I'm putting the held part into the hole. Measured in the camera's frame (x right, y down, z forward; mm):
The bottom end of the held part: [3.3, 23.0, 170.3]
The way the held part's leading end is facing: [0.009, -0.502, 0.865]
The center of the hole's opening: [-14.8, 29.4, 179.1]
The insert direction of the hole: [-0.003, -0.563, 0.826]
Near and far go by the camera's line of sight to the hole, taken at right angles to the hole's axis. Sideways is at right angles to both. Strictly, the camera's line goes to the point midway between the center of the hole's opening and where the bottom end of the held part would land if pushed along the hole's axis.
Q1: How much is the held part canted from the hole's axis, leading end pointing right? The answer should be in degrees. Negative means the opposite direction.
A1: 1
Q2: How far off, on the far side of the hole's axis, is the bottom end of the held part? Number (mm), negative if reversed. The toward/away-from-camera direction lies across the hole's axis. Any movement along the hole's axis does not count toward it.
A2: -11
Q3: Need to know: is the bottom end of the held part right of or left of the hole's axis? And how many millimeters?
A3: Right, 18 mm
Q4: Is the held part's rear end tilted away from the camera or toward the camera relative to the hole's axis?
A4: Toward
